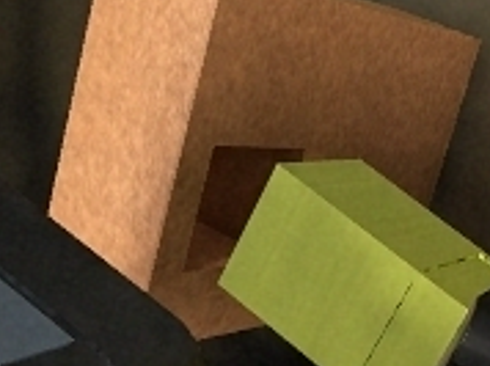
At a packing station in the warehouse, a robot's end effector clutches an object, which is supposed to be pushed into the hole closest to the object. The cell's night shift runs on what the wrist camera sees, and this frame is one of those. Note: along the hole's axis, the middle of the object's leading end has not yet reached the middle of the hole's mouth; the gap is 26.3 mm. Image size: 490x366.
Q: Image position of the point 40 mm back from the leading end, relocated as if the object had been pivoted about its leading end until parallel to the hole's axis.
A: [442, 291]
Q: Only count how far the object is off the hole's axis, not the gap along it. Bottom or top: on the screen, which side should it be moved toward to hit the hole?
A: bottom
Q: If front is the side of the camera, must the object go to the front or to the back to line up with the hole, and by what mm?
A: To the back, 18.5 mm.
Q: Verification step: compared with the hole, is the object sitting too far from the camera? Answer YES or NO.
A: NO
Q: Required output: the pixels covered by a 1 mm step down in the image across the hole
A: 4.1
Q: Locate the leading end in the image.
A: [292, 218]
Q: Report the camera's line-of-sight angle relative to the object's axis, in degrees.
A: 63 degrees
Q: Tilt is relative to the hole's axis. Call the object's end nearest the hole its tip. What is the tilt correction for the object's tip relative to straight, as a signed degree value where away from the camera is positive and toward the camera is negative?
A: +8°
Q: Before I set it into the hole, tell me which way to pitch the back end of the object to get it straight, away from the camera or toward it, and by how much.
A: Toward the camera by 8°
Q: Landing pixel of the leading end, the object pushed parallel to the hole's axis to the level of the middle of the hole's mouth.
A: [203, 175]
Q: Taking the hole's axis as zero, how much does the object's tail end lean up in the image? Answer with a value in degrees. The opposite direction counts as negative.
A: -11
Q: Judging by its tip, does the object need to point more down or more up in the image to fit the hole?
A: down
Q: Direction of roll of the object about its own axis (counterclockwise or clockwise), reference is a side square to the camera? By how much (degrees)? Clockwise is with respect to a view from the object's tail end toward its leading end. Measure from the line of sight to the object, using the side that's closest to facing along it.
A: counterclockwise, 27 degrees
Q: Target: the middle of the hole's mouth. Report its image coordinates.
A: [246, 207]
